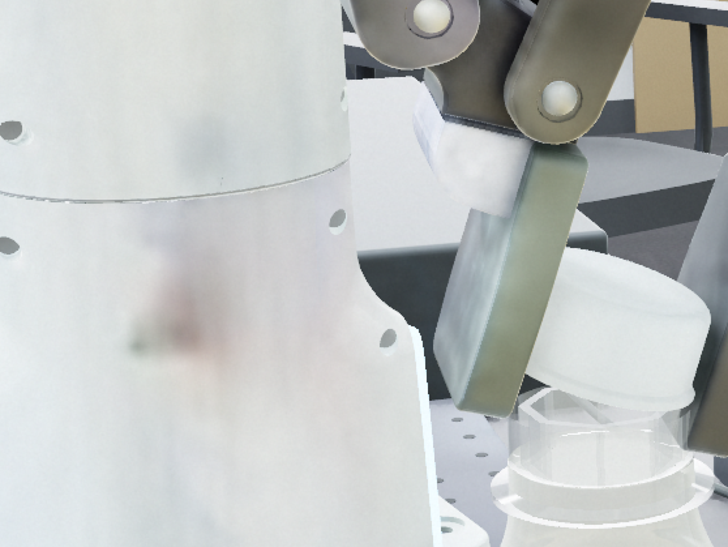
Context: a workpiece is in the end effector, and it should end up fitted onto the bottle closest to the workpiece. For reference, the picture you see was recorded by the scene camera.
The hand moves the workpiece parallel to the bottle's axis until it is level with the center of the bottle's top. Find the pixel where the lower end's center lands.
(593, 402)
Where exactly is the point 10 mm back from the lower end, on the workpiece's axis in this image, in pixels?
(614, 297)
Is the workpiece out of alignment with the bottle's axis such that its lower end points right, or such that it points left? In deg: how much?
Left, 19.0°
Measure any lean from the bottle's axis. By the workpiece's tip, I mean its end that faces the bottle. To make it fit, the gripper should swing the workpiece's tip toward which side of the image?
Right
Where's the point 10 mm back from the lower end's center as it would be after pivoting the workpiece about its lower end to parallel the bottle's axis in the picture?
(589, 293)
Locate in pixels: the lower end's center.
(592, 365)
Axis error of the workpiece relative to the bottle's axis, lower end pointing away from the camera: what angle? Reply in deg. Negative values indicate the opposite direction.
2.7
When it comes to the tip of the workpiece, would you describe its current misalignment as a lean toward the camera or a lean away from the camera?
Away
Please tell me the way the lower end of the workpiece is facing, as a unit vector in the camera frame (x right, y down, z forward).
[-0.30, 0.92, 0.27]
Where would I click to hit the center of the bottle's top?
(599, 403)
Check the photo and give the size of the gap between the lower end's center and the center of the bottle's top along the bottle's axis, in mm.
5.3 mm
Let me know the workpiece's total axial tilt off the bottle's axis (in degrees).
19.2°
